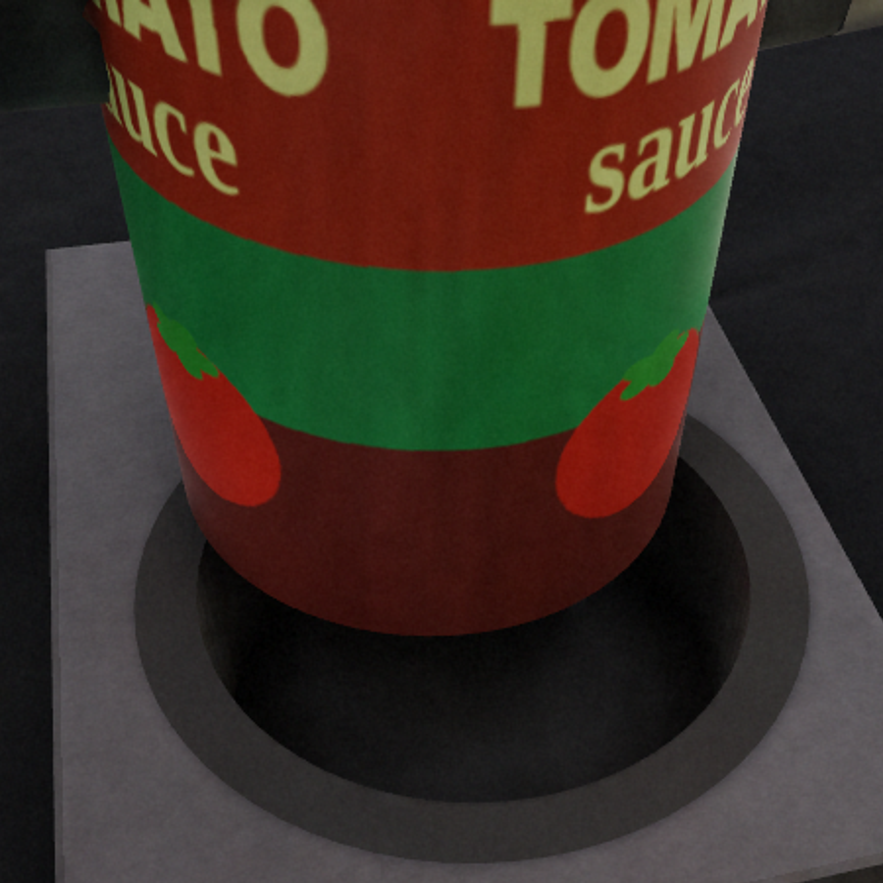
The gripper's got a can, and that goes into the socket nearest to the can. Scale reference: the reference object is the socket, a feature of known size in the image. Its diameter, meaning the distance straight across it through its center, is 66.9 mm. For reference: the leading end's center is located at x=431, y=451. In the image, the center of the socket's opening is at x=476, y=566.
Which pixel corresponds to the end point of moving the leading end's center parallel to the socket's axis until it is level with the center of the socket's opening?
x=432, y=456

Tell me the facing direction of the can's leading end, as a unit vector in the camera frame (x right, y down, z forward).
[-0.06, 0.63, 0.77]

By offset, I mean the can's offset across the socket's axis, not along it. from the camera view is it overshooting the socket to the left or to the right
to the left

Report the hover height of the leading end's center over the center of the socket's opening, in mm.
0.9 mm

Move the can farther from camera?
No

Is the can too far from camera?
Yes

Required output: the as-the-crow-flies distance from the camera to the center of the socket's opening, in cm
15.3 cm

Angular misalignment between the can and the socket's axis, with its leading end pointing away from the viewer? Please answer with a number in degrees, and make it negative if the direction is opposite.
0

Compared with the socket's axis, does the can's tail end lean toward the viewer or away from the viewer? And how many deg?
0 degrees

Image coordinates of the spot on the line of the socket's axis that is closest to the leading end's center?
x=476, y=561

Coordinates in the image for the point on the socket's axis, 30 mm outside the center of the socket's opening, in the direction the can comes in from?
x=475, y=372

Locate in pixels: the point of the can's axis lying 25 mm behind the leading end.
x=430, y=290

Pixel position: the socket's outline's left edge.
x=197, y=572

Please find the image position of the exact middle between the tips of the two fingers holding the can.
x=427, y=33
